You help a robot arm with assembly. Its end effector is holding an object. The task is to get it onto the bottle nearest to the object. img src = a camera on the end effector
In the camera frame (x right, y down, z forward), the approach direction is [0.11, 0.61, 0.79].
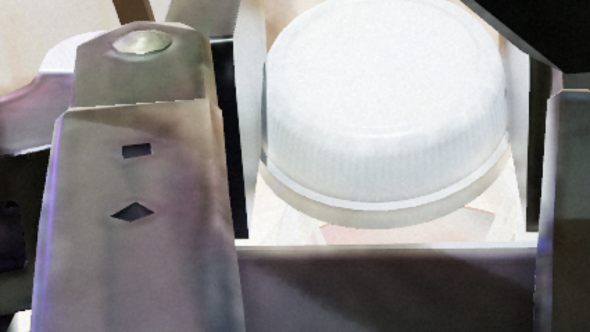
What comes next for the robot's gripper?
Tilt the object's tail end 2 deg left and 11 deg closer to the camera, pivoting on its lower end. Move the object 1.8 mm right and 6.0 mm closer to the camera. Then slide it straight on.
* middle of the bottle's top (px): (404, 199)
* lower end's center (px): (382, 133)
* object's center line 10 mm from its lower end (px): (380, 69)
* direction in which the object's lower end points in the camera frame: [0.07, 0.75, 0.66]
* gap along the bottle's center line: 4.9 mm
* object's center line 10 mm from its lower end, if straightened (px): (377, 82)
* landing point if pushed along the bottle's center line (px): (385, 156)
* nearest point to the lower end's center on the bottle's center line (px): (402, 176)
